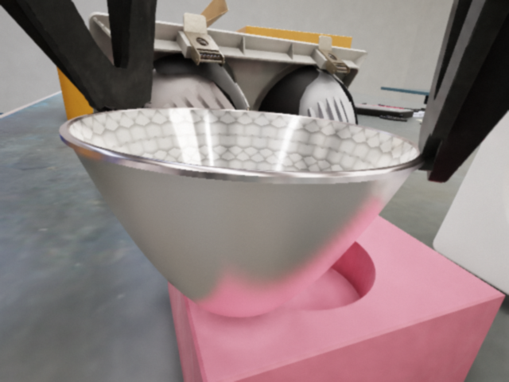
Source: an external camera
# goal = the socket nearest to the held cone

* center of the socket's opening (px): (294, 252)
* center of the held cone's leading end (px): (238, 276)
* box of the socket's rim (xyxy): [218, 217, 375, 310]
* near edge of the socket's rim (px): (296, 309)
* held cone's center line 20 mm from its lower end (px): (242, 210)
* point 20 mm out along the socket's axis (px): (302, 201)
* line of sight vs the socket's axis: 57°
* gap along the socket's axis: 6 mm
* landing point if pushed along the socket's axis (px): (237, 293)
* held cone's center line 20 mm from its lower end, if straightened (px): (241, 211)
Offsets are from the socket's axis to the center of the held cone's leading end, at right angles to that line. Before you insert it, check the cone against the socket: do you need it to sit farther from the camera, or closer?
Farther
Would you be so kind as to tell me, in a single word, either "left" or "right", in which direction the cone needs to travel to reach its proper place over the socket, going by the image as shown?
right
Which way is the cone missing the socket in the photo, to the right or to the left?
It's missing it to the left.
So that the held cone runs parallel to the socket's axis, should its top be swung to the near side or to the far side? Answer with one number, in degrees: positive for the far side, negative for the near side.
-2
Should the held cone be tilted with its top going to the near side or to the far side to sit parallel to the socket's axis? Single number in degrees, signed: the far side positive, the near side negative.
-2
